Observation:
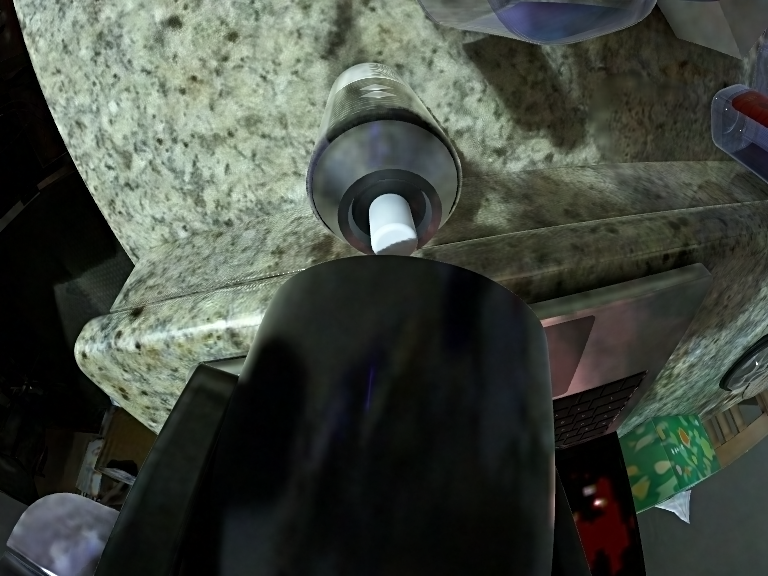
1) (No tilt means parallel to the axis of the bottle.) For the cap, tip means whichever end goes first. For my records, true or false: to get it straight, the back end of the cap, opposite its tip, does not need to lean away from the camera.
True
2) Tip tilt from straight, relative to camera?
4° toward the camera.
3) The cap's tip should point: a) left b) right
a
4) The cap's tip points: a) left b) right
b
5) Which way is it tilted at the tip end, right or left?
right
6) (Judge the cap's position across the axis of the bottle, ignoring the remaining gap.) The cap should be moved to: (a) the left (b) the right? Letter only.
b
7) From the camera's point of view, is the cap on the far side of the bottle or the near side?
The near side
